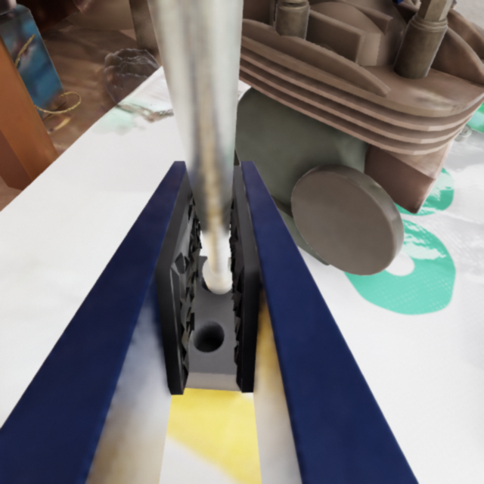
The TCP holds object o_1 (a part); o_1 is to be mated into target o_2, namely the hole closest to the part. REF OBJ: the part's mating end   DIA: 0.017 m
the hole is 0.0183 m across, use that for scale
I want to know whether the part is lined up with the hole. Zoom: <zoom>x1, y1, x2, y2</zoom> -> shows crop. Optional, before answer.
<zoom>140, 190, 300, 350</zoom>
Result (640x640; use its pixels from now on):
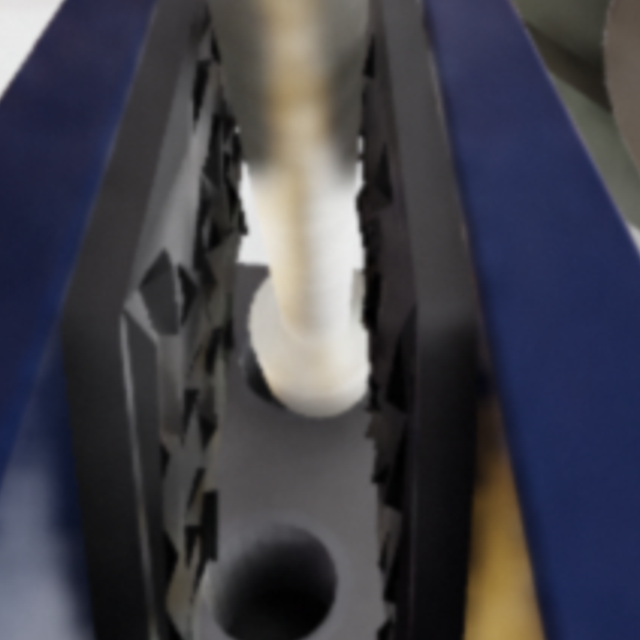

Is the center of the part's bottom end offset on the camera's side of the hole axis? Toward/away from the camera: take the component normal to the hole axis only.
yes

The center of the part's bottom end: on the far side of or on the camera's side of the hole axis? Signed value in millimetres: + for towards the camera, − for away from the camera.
4.6

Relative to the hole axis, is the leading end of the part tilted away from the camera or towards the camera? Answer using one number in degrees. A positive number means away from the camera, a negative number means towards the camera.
22

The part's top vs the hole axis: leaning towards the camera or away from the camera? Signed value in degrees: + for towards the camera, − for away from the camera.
22

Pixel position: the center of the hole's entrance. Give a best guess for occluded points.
[299, 357]

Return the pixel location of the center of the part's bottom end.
[319, 361]

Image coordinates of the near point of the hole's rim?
[303, 409]

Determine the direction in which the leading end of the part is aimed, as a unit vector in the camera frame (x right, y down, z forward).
[-0.04, 0.25, 0.97]

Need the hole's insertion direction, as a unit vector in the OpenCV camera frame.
[-0.01, 0.59, 0.80]

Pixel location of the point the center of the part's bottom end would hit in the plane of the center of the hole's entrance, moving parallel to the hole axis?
[321, 380]

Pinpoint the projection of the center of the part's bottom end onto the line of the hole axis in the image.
[297, 338]

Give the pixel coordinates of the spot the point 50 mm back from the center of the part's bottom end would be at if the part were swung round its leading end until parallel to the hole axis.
[303, 154]

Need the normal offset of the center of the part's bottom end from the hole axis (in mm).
5.5 mm
